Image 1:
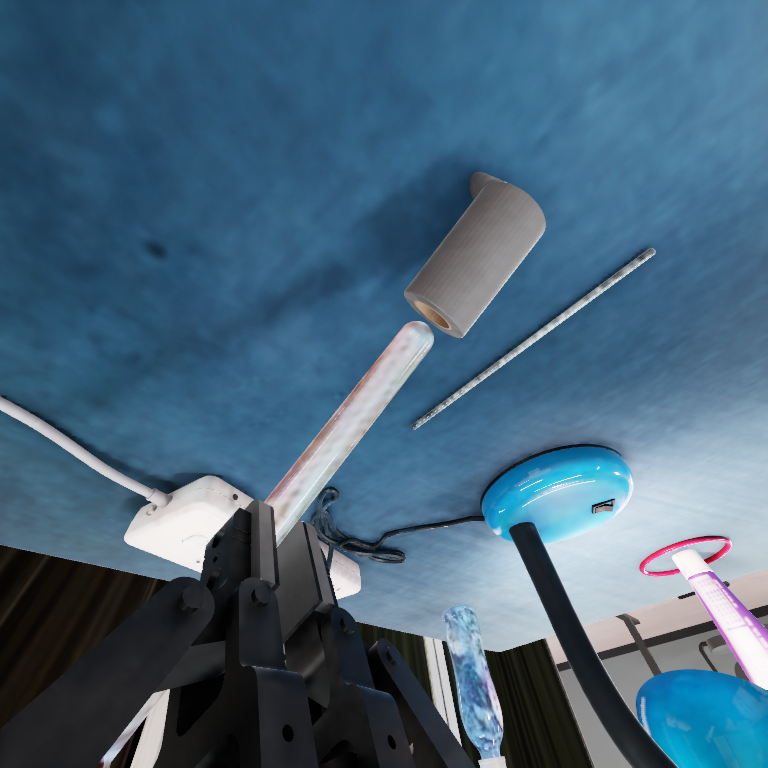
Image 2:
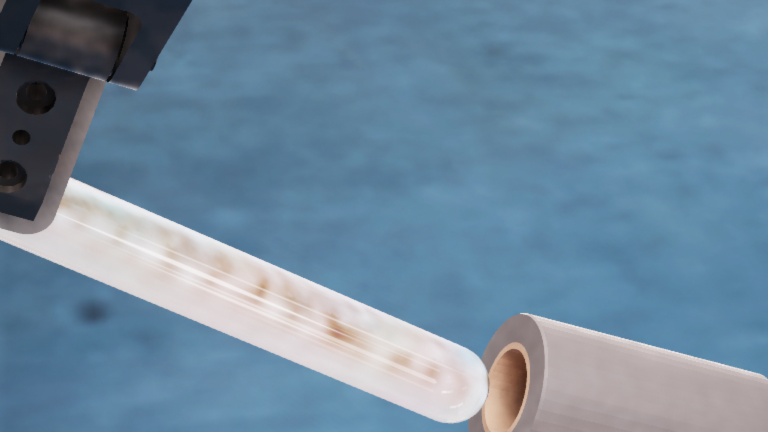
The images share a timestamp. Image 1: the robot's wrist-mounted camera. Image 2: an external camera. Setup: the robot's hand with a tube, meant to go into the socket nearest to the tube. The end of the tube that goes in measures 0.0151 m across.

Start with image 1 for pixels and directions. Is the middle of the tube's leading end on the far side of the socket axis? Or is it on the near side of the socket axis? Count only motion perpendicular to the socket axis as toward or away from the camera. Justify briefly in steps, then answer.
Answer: Image 1: leading end at (426, 325), socket at (432, 315)
Image 2: leading end at (483, 397), socket at (505, 391)
Let g be the gap along the axis, d the offset away from image 1's camera, and s the offset to the right in image 1
s ≈ 0.5 mm
In image 1 it looks 4.9 mm out along the axis: 0.98 g + 0.22 d = 4.9
In image 2 it looks 2.2 mm across the axis (down is positive): 1.0 d + 0.09 s = 2.2
Solving: g = 4.5 mm, d = 2.2 mm
Answer: Far side
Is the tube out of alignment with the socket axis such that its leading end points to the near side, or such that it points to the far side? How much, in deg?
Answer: 8° to the far side
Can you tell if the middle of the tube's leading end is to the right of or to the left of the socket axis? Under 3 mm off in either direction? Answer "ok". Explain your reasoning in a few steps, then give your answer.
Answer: Leading end at (426, 325), socket at (432, 315)
Gap along the axis ≈ 4.5 mm
Pushed straight in, it lands at (432, 317)
Its miss has a component of 1.1 px right
Scale that way ≈ 2.32 px/mm
Offset = 1.1 / 2.32 = 0.5 mm
Answer: ok
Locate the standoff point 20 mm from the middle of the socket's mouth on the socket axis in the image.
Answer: (404, 352)
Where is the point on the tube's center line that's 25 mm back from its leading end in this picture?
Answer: (391, 370)
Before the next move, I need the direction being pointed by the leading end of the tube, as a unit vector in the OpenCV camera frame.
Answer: [0.61, -0.78, 0.12]
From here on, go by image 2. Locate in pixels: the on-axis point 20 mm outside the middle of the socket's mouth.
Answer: (413, 369)
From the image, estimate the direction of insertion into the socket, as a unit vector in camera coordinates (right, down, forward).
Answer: [0.90, 0.24, 0.36]
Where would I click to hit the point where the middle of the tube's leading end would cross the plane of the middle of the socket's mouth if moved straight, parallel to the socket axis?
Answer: (503, 402)
